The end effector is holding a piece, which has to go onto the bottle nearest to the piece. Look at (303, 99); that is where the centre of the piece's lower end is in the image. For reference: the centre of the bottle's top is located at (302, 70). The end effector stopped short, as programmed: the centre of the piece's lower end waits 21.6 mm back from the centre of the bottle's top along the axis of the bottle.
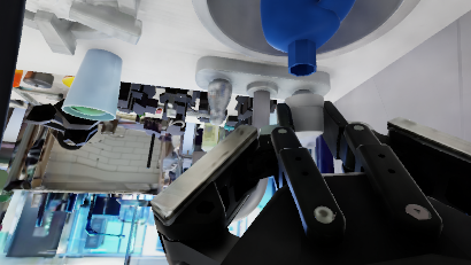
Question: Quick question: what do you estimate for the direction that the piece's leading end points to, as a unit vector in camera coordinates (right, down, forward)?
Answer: [-0.02, -0.96, 0.27]
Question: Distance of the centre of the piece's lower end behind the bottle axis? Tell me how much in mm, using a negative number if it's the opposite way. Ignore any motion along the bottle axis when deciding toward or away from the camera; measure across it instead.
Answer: 0.3
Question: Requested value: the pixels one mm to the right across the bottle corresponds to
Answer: 1.5
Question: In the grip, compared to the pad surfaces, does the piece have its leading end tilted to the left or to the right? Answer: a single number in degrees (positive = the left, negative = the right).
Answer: -1.2
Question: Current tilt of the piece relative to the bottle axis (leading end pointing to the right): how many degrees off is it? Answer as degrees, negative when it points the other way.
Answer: -2.6
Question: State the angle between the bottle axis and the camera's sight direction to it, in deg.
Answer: 61.5°
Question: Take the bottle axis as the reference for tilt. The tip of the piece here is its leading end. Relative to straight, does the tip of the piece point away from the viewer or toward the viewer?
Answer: toward
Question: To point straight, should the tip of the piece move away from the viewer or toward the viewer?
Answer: away
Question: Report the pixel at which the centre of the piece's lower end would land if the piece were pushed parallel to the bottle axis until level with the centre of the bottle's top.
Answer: (302, 70)
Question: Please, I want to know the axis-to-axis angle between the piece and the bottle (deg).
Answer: 6.0°
